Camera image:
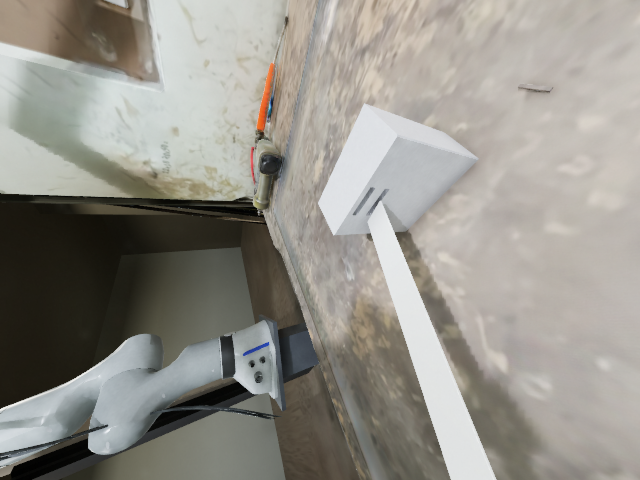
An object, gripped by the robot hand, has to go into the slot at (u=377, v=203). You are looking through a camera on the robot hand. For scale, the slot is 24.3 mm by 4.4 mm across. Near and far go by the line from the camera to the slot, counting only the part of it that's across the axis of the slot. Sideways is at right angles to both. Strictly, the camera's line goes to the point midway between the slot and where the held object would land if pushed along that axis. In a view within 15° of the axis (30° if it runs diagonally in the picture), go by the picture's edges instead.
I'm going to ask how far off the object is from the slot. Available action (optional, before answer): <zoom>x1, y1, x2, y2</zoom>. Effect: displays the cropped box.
<zoom>340, 170, 480, 310</zoom>
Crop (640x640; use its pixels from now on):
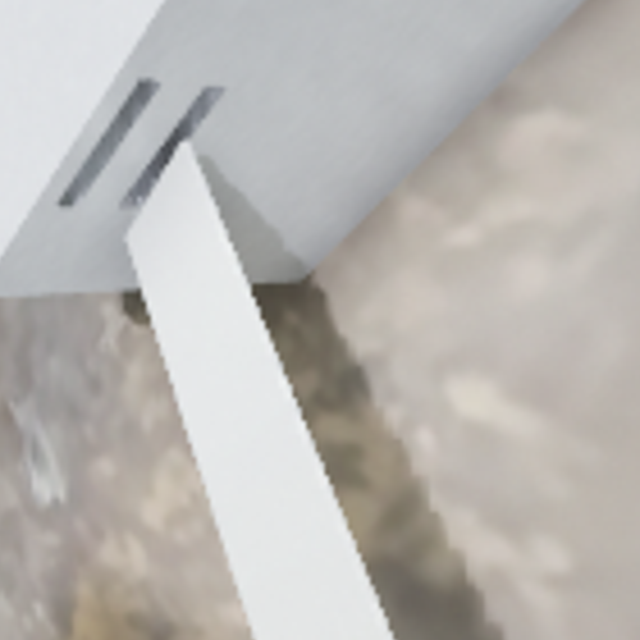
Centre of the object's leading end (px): x=155, y=191
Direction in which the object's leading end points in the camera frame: [-0.09, -0.78, 0.62]
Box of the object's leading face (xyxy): [125, 139, 188, 238]

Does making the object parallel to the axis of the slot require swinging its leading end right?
No
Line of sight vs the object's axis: 48°

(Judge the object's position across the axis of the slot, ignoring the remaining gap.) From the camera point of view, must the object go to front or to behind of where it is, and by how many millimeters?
To front, 3.9 mm

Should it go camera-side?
Yes.
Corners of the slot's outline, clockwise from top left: x=205, y=85, x=228, y=87, x=137, y=208, x=116, y=207

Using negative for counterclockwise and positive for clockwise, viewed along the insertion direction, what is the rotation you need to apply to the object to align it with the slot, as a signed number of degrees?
+8°

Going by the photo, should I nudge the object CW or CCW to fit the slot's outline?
Nudge it 8° CW.

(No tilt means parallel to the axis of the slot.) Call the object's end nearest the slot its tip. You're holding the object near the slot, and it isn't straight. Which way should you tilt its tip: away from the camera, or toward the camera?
toward

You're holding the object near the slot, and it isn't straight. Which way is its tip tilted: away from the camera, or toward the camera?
away
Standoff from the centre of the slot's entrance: 2.2 mm
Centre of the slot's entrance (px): x=169, y=150
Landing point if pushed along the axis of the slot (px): x=148, y=181
